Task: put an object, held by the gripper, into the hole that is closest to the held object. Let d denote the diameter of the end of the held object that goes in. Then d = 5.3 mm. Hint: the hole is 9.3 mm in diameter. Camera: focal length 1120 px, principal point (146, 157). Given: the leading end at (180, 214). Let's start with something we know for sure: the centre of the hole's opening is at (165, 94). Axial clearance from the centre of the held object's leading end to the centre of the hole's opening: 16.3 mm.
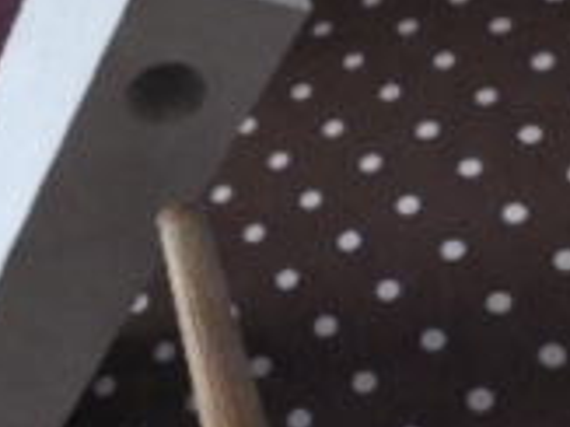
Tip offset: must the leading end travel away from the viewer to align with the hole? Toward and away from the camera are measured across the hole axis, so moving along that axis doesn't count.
No
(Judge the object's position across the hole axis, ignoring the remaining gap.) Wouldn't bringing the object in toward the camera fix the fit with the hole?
Yes
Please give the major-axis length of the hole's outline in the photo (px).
82
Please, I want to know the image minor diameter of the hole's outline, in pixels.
60
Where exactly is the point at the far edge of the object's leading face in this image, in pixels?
(185, 228)
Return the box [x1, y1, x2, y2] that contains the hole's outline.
[124, 62, 206, 125]
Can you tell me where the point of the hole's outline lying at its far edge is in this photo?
(174, 123)
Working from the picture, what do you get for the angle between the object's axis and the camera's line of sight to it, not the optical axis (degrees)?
48.3
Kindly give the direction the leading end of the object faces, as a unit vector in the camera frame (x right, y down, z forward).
[-0.17, -0.69, 0.71]
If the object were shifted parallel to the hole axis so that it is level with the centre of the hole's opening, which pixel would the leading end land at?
(150, 110)
